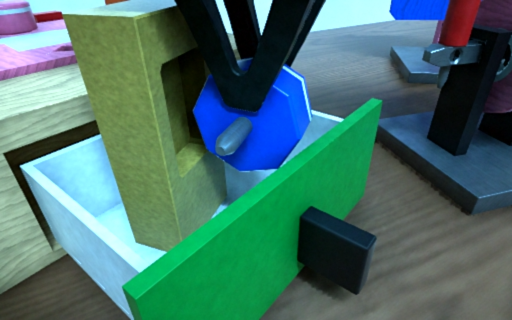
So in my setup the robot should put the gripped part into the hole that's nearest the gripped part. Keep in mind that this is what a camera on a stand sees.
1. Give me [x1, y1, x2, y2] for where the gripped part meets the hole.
[150, 30, 360, 240]
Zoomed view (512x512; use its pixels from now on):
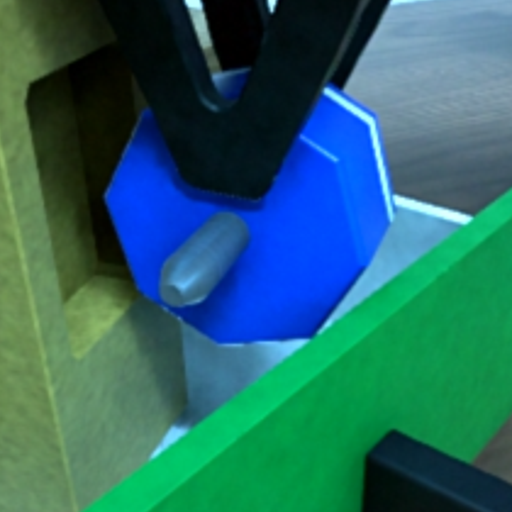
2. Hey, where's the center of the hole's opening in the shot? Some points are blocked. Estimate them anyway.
x=100, y=201
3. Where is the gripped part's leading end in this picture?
x=150, y=220
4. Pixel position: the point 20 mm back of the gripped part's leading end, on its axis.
x=244, y=206
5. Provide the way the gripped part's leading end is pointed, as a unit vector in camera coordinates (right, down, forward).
[-0.90, 0.08, 0.42]
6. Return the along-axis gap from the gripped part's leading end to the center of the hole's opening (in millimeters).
3.2
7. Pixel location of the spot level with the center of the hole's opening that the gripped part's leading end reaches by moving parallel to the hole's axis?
x=135, y=218
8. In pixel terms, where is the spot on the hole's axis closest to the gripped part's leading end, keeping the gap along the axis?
x=116, y=203
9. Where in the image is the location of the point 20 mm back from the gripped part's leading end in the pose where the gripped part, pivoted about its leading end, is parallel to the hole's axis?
x=248, y=235
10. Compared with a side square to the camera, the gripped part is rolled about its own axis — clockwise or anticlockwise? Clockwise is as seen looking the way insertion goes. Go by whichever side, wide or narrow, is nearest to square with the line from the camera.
Anticlockwise
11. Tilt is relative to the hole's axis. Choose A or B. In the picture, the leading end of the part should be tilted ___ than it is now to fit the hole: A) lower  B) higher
B
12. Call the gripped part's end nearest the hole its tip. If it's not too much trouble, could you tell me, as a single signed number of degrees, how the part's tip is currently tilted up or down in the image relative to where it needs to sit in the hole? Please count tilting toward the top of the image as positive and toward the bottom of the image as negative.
-14°
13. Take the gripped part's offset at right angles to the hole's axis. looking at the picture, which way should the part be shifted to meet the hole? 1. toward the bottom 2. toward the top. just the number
2
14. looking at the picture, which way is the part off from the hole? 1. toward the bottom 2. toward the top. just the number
1
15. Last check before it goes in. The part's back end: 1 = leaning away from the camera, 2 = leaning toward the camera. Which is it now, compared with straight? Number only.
2
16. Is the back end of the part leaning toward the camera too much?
Yes
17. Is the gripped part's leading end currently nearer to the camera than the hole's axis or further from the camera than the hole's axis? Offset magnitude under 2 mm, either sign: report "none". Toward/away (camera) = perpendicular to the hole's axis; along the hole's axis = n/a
Further
